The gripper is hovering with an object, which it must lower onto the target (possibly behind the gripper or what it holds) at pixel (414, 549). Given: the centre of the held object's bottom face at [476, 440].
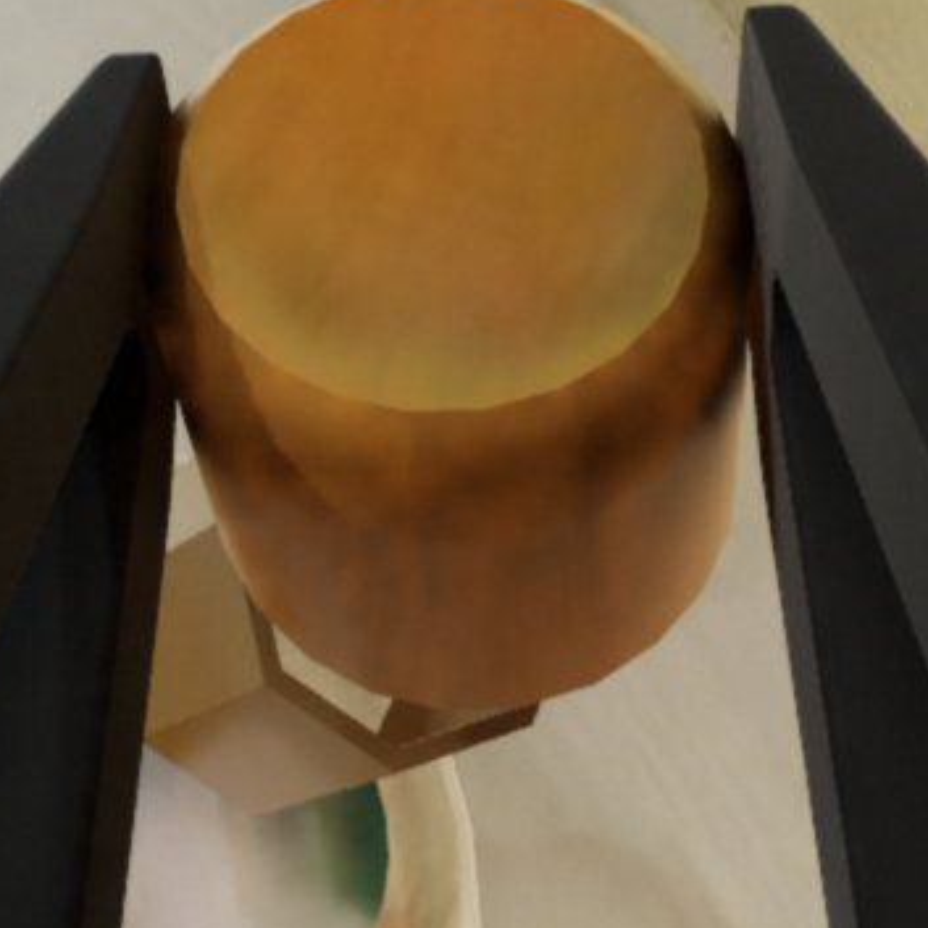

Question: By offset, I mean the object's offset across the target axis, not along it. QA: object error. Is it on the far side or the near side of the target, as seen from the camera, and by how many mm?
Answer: Near side, 4 mm
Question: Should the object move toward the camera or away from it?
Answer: away
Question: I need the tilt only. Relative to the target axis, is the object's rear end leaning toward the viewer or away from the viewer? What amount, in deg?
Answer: Toward, 18.3°
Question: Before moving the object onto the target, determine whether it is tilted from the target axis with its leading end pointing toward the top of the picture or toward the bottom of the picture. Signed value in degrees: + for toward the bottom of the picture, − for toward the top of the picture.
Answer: 25.2
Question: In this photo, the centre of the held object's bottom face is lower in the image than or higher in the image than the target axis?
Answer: Higher
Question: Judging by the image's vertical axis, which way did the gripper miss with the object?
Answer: Up
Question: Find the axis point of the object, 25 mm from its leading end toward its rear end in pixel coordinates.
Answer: [473, 209]
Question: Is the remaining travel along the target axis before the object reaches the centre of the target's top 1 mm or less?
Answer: No
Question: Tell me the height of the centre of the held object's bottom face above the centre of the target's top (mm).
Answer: 20 mm
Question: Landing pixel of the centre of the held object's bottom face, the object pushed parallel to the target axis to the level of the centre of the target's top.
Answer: [349, 510]
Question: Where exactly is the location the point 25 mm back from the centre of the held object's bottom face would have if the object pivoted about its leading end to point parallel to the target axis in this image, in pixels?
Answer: [686, 325]
